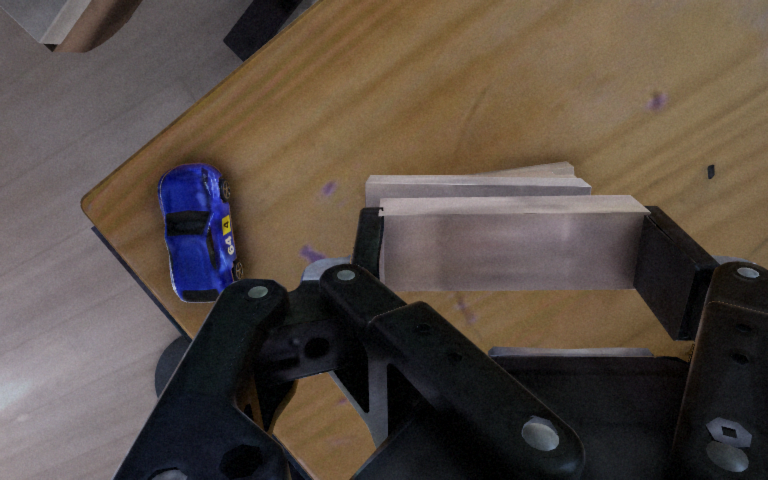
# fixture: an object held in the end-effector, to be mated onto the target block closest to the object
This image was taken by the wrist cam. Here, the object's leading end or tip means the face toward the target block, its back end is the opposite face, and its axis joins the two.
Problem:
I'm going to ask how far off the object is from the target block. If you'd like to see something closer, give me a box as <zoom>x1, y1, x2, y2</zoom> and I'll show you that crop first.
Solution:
<zoom>318, 0, 768, 450</zoom>
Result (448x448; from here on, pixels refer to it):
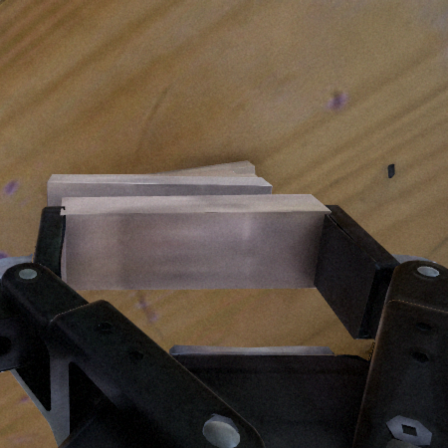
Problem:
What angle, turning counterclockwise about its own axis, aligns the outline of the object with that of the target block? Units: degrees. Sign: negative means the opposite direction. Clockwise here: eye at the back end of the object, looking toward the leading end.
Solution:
-0.7
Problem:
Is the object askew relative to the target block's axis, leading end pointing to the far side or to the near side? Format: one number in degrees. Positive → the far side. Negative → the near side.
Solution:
-7.1
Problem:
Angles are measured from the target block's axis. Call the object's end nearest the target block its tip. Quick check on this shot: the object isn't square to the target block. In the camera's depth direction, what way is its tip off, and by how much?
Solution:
Toward the camera, 7.1°
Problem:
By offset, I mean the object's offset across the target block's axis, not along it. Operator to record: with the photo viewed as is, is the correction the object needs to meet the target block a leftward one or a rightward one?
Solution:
Leftward
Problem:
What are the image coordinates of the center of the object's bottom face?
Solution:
(182, 232)
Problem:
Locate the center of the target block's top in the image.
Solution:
(155, 218)
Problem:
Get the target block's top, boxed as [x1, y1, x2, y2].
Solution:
[45, 181, 273, 256]
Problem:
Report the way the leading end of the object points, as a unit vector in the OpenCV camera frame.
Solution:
[0.02, -0.40, 0.92]
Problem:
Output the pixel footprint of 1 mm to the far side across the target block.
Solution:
2.8
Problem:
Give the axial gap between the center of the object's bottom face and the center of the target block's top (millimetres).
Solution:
16.9
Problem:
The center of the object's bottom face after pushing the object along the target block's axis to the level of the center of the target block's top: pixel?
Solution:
(177, 218)
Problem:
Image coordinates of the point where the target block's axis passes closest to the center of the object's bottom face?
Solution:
(158, 233)
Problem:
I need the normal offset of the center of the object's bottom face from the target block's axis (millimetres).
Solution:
7.5
